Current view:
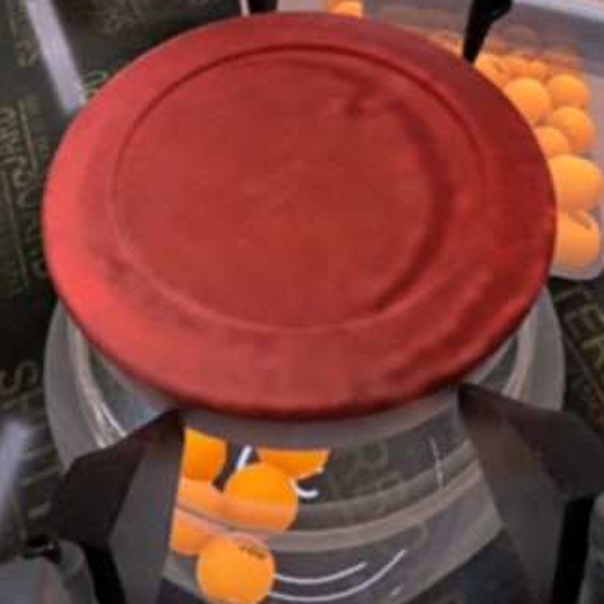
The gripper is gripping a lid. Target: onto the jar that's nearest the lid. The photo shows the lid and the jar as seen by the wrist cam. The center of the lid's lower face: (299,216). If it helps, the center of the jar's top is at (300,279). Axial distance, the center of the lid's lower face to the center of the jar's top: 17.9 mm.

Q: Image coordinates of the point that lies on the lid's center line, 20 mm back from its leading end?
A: (298,169)
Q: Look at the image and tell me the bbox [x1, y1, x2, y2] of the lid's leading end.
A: [65, 61, 534, 449]
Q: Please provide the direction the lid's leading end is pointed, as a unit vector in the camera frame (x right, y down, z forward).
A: [0.01, 0.29, 0.96]
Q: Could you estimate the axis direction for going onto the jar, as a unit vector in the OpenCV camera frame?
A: [0.02, 0.35, 0.94]
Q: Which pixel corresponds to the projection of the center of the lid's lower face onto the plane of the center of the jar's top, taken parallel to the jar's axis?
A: (300,255)
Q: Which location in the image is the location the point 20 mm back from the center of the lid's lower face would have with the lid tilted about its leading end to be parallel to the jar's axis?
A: (297,164)
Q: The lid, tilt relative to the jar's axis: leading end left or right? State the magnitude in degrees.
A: left, 1°
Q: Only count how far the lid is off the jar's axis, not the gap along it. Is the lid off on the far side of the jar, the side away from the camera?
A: Yes
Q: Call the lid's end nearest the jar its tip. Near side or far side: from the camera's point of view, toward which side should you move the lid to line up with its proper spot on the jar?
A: Near side
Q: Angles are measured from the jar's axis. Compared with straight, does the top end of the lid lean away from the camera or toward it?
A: toward
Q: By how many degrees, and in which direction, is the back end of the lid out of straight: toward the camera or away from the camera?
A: 4°, toward the camera
